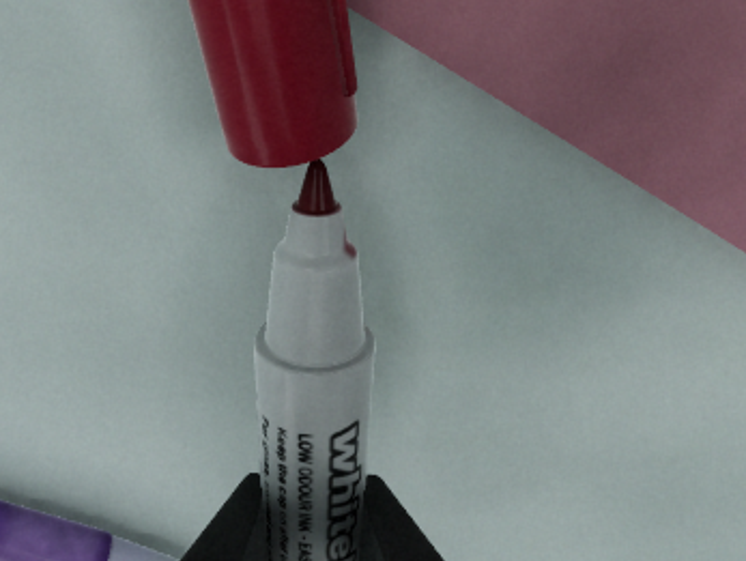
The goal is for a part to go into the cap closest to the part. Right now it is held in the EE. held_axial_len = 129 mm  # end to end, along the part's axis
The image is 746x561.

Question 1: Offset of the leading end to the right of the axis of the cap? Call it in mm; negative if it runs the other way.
2.3
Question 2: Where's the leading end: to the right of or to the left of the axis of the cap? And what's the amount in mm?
2.3 mm right
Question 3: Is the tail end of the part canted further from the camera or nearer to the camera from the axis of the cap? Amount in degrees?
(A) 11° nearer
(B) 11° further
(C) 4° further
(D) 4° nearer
A
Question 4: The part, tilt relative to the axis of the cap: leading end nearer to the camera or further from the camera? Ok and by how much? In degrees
11° further
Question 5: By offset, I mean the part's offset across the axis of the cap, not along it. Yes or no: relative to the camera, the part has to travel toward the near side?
No
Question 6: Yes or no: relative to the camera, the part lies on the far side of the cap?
No
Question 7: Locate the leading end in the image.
x=317, y=155
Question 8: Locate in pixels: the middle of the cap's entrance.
x=292, y=131
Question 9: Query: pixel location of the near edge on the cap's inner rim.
x=297, y=162
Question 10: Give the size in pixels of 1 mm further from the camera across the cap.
4.2
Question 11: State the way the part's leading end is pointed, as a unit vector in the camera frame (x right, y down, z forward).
[0.01, -0.84, -0.55]
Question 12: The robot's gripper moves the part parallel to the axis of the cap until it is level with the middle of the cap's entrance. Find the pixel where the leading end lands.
x=314, y=141
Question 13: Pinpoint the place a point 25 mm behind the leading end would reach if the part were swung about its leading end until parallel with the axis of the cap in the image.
x=346, y=312
